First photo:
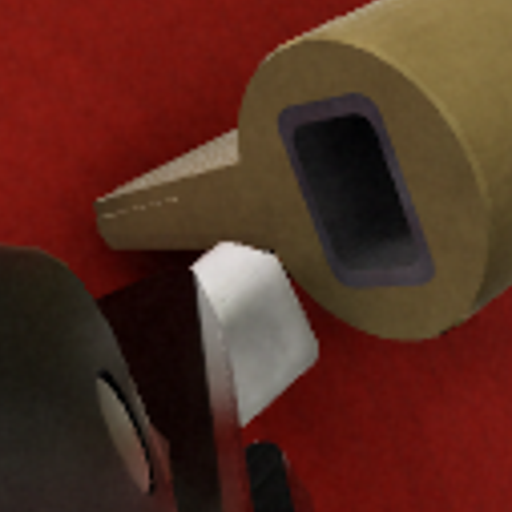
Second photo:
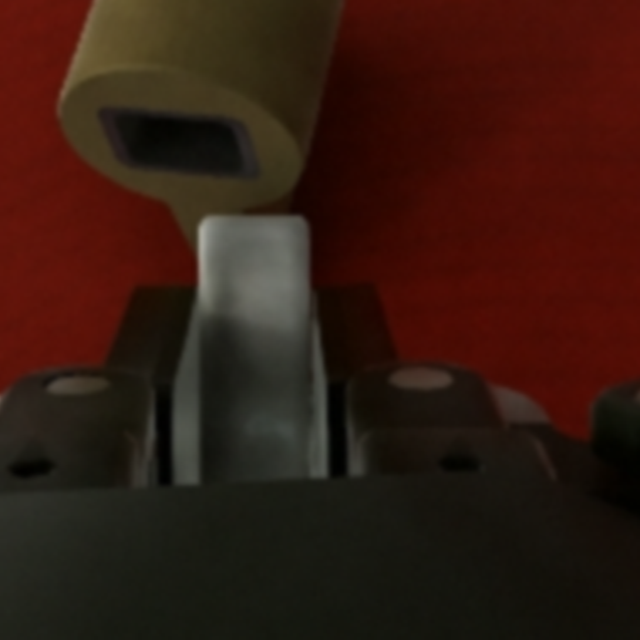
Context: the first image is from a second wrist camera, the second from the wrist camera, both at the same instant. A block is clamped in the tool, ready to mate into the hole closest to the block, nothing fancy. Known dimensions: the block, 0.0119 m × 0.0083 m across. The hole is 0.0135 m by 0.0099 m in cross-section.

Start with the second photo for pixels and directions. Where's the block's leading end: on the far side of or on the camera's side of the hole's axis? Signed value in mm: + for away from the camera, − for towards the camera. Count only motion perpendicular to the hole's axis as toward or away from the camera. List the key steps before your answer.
The second photo: leading end at (253, 226), hole at (180, 143)
The first photo: leading end at (276, 294), hole at (354, 194)
Let g be the gap along the axis, d the offset away from the second photo's camera, and s the offset to the right in the second photo
s ≈ 10.1 mm
In the second photo it looks 6.5 mm out along the axis: 0.86 g + 0.51 d - 0.02 s = 6.5
In the first photo it looks 4.0 mm across the axis (down is positive): -0.57 d + 0.82 s = 4.0
Solving: g = 3.3 mm, d = 7.5 mm
Final answer: 7.5

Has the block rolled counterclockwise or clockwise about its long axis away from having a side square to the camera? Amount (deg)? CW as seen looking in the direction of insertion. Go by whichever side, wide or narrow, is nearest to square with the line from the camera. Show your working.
Across its leading end, its midline runs from (199, 226) to (307, 225)
Square to the camera, that would run from (199, 226) to (307, 225)
So it's rolled about 0°
Final answer: 0°

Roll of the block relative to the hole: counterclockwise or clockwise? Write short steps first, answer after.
Across its leading end, its midline runs from (199, 226) to (307, 225)
Matched to the hole, that would run from (201, 230) to (306, 221)
So it's rolled about 11° clockwise
Final answer: Clockwise

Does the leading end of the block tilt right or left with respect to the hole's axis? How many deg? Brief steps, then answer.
Leading end at (253, 226)
20 mm back along its center line: (254, 402)
If it were straight, that would be at (211, 391)
The difference has a component of 44.5 px right
At about 9.56 px/mm, that's 44.5 / 9.56 = 4.7 mm
Its tail end leans asin(4.7 / 20) = 14° that way, so its leading end points left
Final answer: 14° left

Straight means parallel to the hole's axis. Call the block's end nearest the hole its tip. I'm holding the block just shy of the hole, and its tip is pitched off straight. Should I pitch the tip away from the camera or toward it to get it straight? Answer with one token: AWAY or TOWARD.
AWAY
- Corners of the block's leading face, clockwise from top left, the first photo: (222, 233), (281, 249), (330, 356), (272, 335)
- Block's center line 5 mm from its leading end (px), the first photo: (236, 329)
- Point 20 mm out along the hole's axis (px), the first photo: (179, 299)
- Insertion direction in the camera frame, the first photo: [0.72, -0.43, 0.54]
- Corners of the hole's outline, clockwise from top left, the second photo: (110, 112), (231, 123), (247, 174), (131, 163)
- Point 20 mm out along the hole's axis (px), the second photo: (132, 307)
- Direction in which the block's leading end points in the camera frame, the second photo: [-0.03, -0.87, 0.49]
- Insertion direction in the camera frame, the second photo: [0.19, -0.79, 0.58]
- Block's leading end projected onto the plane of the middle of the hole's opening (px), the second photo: (260, 200)
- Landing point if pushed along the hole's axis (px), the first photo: (301, 278)

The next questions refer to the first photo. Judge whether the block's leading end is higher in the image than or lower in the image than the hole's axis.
Lower

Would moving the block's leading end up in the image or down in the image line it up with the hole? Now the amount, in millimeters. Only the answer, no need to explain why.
3.8 mm up
